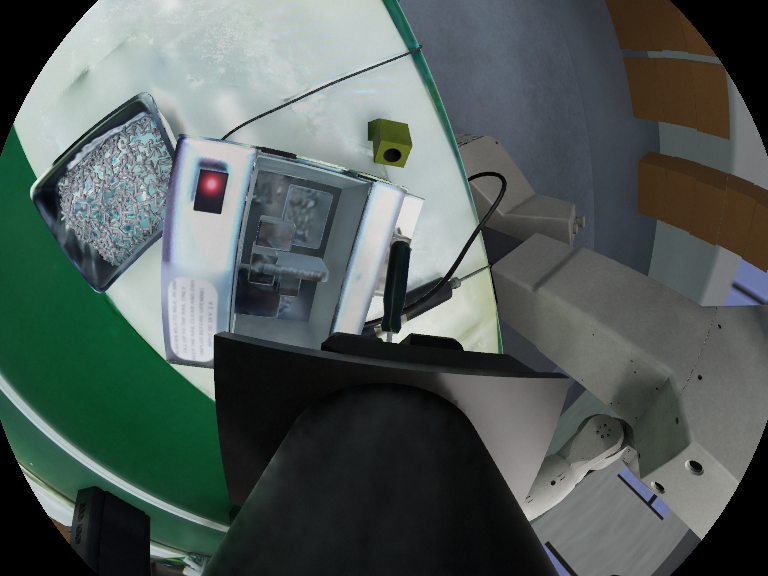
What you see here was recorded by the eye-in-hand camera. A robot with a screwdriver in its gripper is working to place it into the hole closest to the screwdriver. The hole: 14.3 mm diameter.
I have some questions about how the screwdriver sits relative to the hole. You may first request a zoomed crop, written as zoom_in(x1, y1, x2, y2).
zoom_in(290, 130, 510, 350)
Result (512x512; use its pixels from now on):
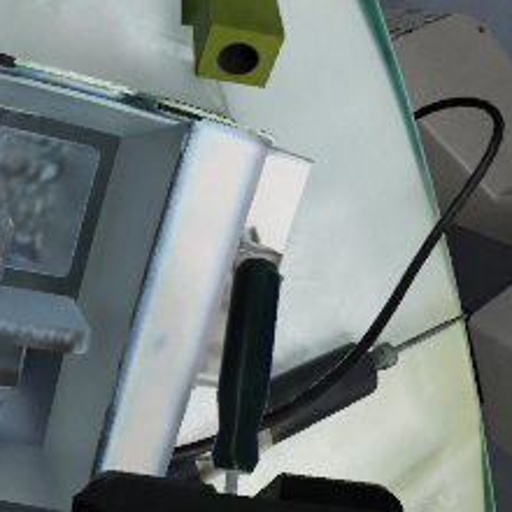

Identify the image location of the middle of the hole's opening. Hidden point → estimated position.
(238, 59)

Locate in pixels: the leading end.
(258, 262)

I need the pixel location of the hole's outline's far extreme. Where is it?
(240, 74)

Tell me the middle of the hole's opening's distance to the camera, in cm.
24.7 cm

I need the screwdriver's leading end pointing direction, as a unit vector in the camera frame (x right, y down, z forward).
[0.13, -0.95, 0.29]

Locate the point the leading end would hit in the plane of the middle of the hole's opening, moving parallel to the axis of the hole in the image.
(237, 65)

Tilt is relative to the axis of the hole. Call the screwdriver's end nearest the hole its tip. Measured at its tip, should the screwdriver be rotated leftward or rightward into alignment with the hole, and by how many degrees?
Leftward, 10.9°

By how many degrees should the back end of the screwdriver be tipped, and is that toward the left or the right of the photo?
10.9°, toward the right.

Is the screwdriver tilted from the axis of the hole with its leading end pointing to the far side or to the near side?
Near side

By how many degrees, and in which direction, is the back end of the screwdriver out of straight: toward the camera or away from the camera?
7.6°, away from the camera

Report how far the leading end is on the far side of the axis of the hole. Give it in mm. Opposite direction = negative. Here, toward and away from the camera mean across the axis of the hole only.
3.1

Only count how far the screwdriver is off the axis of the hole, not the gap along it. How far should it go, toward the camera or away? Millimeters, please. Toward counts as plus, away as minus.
+3.1 mm
